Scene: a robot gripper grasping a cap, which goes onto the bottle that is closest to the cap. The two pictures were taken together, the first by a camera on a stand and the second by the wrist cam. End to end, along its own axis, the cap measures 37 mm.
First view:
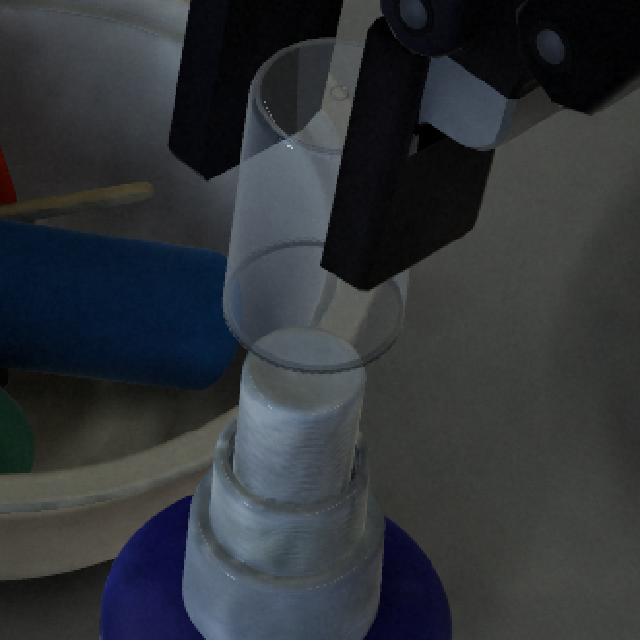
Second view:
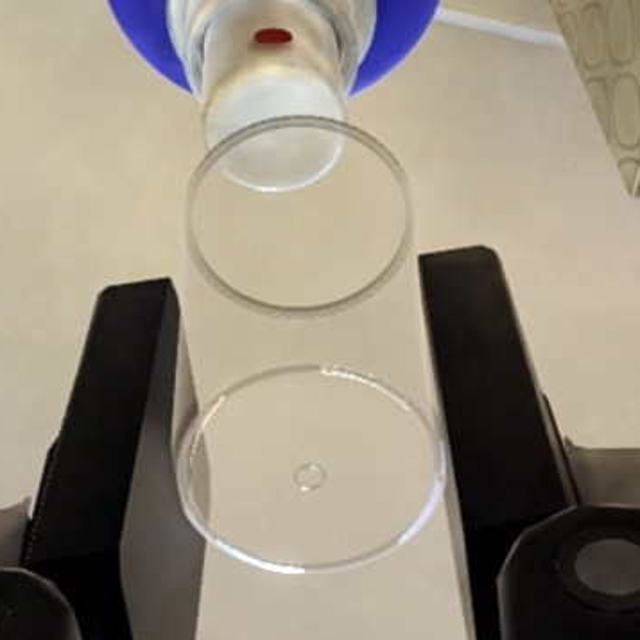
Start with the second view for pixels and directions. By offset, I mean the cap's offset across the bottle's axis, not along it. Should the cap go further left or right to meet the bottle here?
left
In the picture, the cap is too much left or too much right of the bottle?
Too much right
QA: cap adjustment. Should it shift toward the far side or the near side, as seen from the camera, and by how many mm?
Near side, 1.9 mm
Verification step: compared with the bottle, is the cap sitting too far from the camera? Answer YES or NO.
YES
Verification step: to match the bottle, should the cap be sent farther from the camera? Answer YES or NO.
NO
